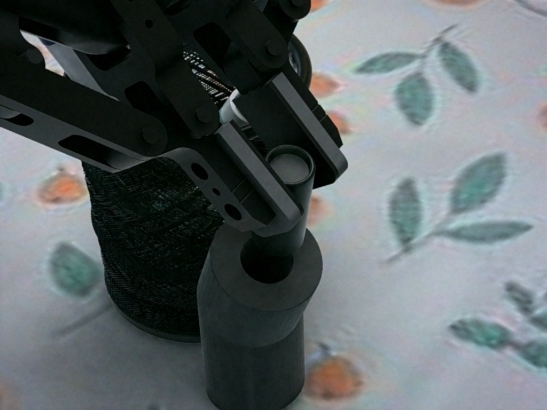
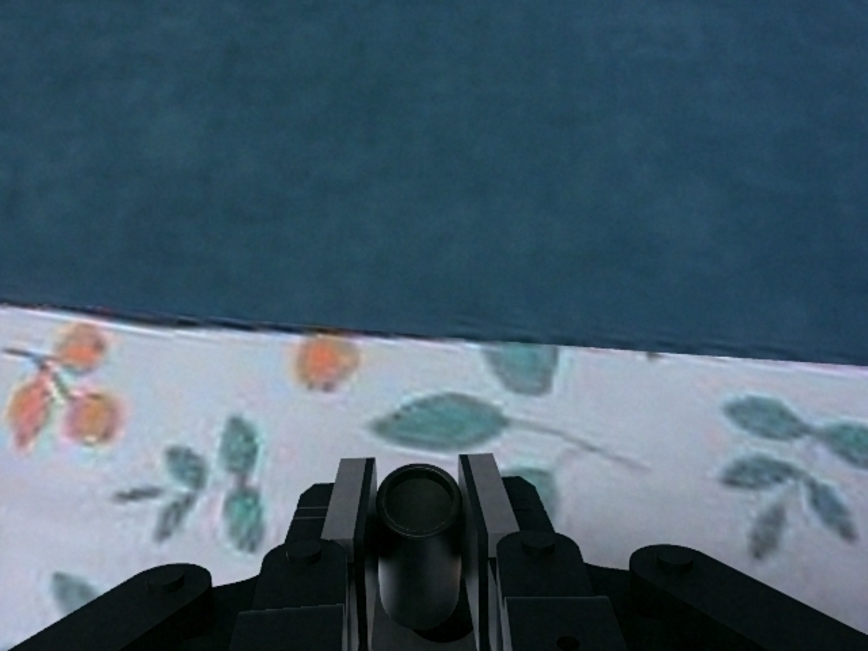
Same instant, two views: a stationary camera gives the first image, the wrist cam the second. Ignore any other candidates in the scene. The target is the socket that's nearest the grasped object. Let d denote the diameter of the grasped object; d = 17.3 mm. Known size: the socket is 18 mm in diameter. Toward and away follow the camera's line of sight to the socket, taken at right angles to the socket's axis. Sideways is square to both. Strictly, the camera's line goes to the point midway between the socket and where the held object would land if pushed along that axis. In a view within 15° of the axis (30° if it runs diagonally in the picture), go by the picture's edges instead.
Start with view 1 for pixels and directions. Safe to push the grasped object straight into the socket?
No. Tilt the grasped object's back end 7.7 degrees right and 3.4 degrees closer to the camera, pivoting on its leading end. Shift the grasped object 5.5 mm closer to the camera. Then guide it straight in.
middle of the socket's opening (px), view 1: [267, 258]
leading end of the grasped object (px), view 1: [277, 234]
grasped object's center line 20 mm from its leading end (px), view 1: [283, 200]
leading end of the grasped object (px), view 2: [419, 591]
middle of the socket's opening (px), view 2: [442, 605]
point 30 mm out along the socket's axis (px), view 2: [446, 523]
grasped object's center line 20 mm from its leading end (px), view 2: [419, 548]
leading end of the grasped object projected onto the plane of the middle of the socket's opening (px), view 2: [419, 612]
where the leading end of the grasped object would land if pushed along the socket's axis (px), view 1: [273, 245]
